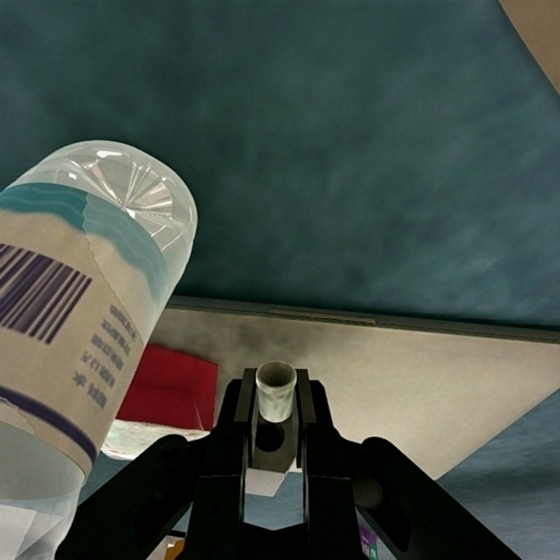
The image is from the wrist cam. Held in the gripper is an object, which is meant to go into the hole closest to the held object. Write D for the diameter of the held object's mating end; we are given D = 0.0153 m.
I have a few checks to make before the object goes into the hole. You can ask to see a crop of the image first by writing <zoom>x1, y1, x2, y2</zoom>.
<zoom>220, 340, 340, 460</zoom>
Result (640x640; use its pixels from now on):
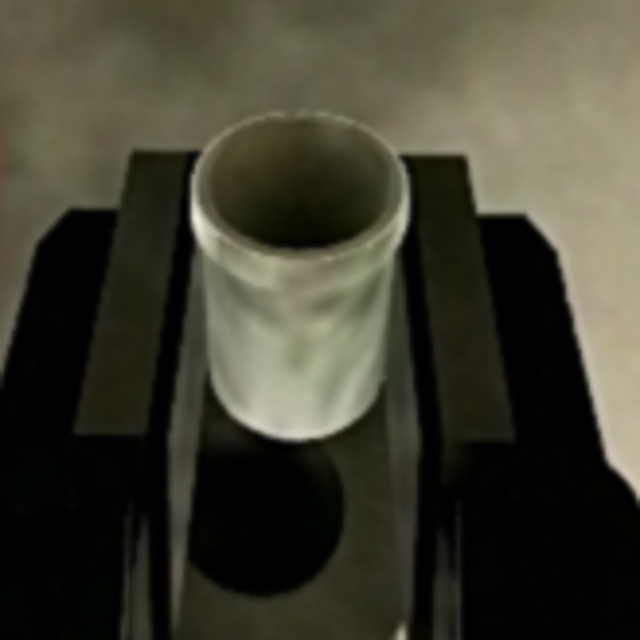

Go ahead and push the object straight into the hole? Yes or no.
No. Tilt the object's tail end 13° to the right and 12° nearer to the camera, pivoting on its leading end. Then guide it straight in.

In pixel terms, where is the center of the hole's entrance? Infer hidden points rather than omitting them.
(257, 501)

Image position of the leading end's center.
(296, 377)

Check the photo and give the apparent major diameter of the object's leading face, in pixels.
172 px

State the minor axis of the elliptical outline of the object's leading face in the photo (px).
138 px

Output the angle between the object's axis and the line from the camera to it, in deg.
41°

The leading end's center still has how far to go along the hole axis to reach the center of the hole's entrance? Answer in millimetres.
25 mm

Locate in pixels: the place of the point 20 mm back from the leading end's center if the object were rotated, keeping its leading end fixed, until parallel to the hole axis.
(338, 258)

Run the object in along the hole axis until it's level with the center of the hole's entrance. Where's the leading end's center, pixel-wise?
(253, 500)
